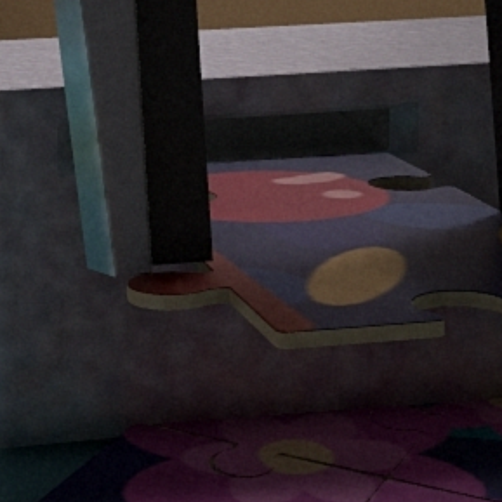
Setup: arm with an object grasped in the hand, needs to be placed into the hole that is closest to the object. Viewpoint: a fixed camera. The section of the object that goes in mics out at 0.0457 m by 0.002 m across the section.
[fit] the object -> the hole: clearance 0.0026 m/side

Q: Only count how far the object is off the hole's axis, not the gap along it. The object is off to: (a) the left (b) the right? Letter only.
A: a
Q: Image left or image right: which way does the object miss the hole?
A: Image left
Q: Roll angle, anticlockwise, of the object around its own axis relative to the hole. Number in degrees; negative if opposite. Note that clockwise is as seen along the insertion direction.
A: -0.8
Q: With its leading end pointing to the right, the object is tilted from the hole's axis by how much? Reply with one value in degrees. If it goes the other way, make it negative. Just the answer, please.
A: -0.7
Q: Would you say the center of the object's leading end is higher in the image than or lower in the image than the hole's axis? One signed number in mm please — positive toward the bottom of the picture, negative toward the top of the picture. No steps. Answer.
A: 0.2
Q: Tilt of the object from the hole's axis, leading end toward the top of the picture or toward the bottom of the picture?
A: down
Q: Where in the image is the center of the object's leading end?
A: (250, 166)
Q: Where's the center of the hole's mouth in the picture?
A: (241, 138)
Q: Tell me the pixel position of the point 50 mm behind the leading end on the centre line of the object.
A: (359, 241)
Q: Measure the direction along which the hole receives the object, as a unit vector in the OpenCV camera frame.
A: [-0.20, -0.22, 0.95]
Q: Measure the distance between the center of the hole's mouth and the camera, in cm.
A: 29.4 cm
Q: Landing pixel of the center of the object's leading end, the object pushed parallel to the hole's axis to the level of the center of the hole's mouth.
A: (224, 141)
